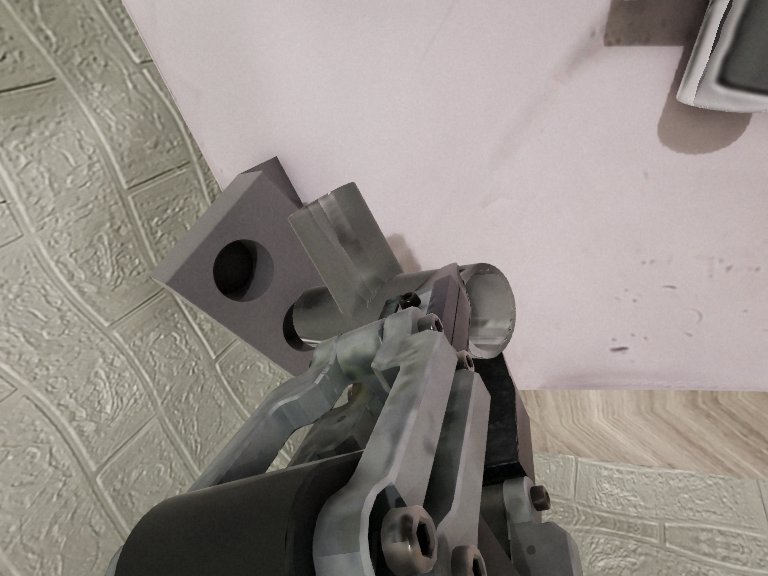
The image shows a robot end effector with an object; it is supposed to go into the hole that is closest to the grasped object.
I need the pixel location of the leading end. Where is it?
(319, 316)
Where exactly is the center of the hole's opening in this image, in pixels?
(308, 324)
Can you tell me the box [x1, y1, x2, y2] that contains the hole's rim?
[282, 296, 331, 351]
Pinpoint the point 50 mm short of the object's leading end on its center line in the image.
(380, 314)
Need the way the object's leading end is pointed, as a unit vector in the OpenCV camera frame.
[-0.62, 0.07, 0.78]
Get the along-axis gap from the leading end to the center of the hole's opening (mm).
32.1 mm
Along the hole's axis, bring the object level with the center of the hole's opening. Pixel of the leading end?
(289, 306)
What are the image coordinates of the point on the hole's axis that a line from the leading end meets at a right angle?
(339, 335)
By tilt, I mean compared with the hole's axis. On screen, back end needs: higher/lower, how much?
Lower, 10°
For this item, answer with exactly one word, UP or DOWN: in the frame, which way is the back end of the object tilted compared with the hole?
UP
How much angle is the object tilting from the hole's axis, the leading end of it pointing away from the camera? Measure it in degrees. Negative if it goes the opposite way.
5
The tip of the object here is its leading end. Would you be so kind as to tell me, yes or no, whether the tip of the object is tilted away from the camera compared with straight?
Yes
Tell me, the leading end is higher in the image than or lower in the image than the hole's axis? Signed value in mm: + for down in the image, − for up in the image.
-6.0
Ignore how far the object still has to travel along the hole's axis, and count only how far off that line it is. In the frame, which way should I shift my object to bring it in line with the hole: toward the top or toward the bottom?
bottom
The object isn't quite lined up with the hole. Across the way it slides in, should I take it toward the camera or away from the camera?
away
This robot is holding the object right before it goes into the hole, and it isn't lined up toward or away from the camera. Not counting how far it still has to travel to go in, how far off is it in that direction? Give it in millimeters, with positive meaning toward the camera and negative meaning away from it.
+15.6 mm
